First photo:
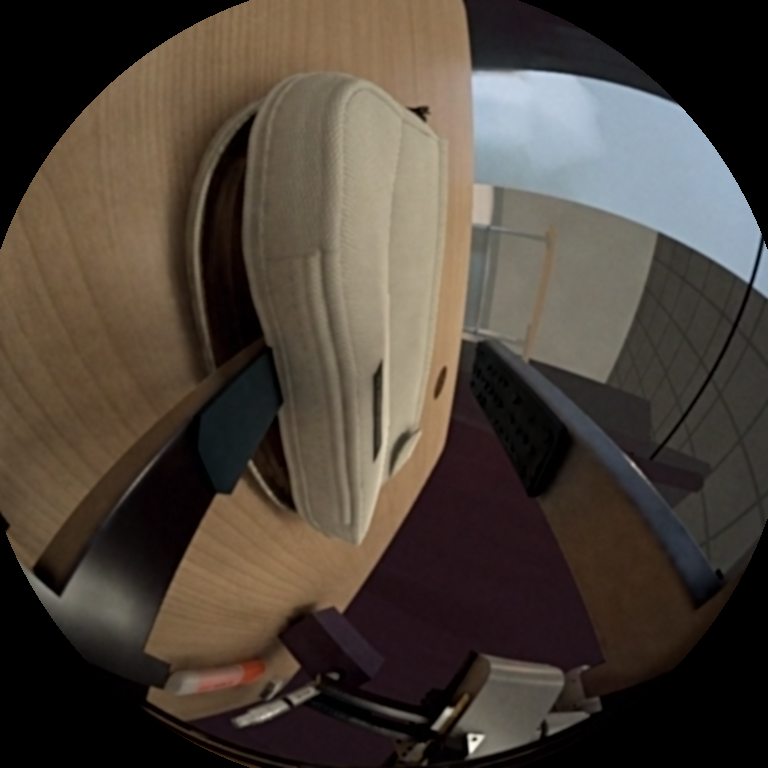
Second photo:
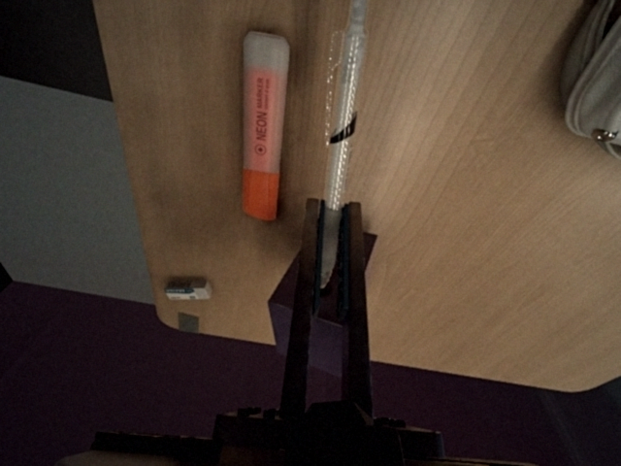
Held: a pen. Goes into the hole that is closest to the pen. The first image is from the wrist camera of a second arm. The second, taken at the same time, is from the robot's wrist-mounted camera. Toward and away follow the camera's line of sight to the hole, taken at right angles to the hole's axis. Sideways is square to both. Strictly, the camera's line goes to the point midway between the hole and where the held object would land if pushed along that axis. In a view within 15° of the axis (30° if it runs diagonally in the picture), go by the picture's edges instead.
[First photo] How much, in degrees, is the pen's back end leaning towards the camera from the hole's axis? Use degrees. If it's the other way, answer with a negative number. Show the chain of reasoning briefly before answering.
Leading end at (337, 674)
50 mm back along its center line: (315, 687)
If it were straight, that would be at (316, 693)
The difference has a component of 3.7 px towards the camera
At about 0.98 px/mm, that's 3.7 / 0.98 = 3.8 mm
Its back end leans asin(3.8 / 50) = 4° that way, so its leading end points away from the camera
=> 4
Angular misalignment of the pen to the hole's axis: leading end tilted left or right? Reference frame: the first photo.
Right
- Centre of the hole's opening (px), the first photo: (338, 674)
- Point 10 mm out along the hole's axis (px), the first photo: (335, 677)
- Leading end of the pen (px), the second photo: (322, 286)
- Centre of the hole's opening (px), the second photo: (321, 288)
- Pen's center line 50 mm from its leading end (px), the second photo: (330, 219)
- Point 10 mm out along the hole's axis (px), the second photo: (322, 278)
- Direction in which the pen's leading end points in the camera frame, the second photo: [-0.07, 0.80, 0.60]
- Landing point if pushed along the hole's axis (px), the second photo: (322, 287)
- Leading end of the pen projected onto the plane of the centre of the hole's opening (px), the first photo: (338, 673)
